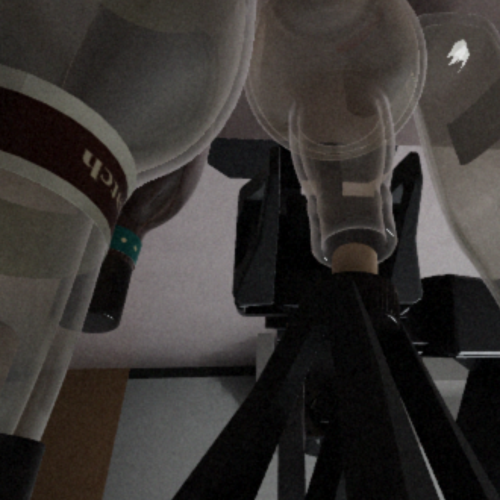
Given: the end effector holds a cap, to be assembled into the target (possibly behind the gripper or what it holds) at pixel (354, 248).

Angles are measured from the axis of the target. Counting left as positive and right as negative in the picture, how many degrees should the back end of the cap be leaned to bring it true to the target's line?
-6°
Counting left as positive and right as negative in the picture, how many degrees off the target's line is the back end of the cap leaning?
6°
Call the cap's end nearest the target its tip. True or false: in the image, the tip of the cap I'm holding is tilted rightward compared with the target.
True
